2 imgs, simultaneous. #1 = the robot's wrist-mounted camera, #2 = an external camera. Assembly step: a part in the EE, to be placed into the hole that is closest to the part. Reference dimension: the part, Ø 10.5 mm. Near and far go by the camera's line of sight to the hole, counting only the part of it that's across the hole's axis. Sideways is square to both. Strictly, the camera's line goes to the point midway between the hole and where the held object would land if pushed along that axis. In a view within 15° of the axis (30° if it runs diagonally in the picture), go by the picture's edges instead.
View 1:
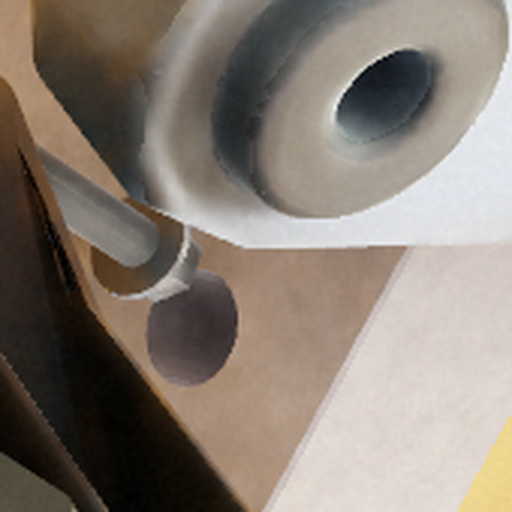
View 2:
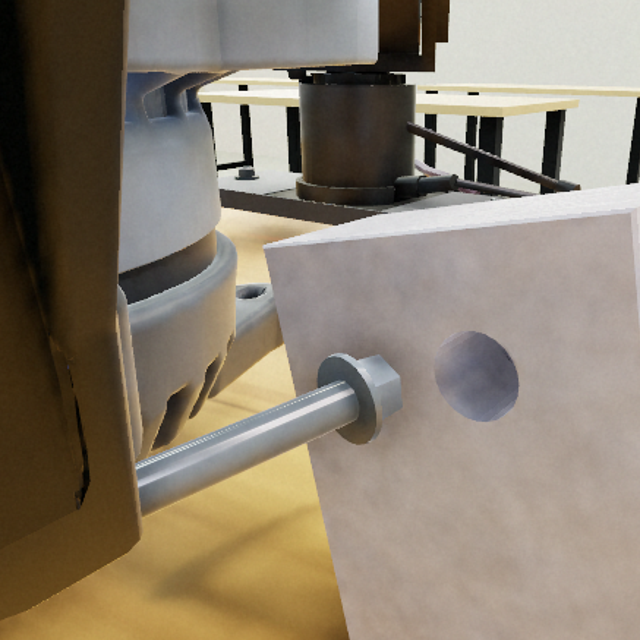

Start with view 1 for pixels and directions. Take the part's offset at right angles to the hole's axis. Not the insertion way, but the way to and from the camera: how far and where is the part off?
4.1 mm too close to the camera
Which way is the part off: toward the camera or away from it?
Toward the camera, 4.1 mm.
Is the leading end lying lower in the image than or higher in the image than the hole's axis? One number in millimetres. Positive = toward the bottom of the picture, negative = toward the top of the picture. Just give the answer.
-5.2
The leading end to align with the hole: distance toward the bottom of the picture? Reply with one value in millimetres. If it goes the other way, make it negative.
5.2
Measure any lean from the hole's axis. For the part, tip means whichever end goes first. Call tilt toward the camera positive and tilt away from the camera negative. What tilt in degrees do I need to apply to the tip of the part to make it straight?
+4°
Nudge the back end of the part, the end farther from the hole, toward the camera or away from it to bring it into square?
Away from it
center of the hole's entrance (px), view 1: (191, 327)
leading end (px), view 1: (172, 266)
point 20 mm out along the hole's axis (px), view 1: (50, 292)
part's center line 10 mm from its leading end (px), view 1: (113, 226)
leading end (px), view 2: (385, 383)
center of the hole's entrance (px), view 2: (474, 377)
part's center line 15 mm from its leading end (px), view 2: (277, 430)
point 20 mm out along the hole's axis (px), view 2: (376, 444)
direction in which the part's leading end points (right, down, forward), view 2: [0.73, -0.30, 0.62]
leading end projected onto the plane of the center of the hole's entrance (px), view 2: (429, 358)
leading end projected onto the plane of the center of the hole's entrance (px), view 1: (235, 283)
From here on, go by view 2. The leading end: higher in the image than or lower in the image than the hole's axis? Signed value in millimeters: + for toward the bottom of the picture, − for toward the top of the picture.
-5.0
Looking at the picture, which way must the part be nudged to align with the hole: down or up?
Down
